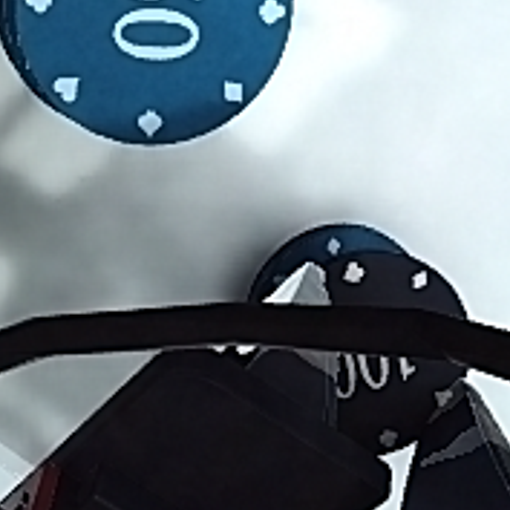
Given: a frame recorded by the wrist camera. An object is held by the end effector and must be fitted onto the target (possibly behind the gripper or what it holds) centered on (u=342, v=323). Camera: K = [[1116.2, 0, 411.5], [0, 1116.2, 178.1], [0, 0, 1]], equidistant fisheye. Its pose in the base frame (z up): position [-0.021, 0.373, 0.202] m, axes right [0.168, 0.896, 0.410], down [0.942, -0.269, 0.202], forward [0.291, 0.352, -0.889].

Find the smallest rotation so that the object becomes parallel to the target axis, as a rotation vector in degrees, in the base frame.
[-3, 4, 0]
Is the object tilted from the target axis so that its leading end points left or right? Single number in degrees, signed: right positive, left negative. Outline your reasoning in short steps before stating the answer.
Leading end at (366, 353)
10 mm back along its center line: (384, 370)
If it were straight, that would be at (388, 373)
The difference has a component of 3.8 px left
At about 5.49 px/mm, that's 3.8 / 5.49 = 0.7 mm
Its tail end leans asin(0.7 / 10) = 4° that way, so its leading end points right
Final answer: 4
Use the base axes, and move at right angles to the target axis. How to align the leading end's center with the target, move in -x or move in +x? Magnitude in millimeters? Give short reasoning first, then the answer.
Move right ≈ 4.2 mm, along [0.18, 0.98, 0.00]
Move down in the image ≈ 2.8 mm, along [0.98, -0.18, 0.00]
x: 4.2 × 0.18 + 2.8 × 0.98 = 3.5 mm
Final answer: 3.5 mm +x
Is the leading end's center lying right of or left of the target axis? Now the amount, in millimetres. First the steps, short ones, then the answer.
Leading end at (366, 353), target at (342, 323)
Gap along the axis ≈ 23.0 mm
Pushed straight on, it lands at (322, 313)
Its miss has a component of 19.9 px left
Scale that way ≈ 4.8 px/mm
Offset = 19.9 / 4.8 = 4.1 mm
Final answer: 4.1 mm left
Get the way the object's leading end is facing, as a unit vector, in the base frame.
[0.06, 0.06, -1.00]
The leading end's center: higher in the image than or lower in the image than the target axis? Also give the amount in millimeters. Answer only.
2.8 mm higher
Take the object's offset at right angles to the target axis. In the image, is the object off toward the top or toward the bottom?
Top
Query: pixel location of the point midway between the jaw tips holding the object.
(373, 348)
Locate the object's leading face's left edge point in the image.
(261, 366)
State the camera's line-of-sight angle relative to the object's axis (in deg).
26
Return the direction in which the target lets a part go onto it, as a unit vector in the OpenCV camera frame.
[-0.41, -0.20, 0.89]
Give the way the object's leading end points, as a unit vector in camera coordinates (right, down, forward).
[-0.34, -0.16, 0.93]
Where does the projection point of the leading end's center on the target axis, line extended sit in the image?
(388, 364)
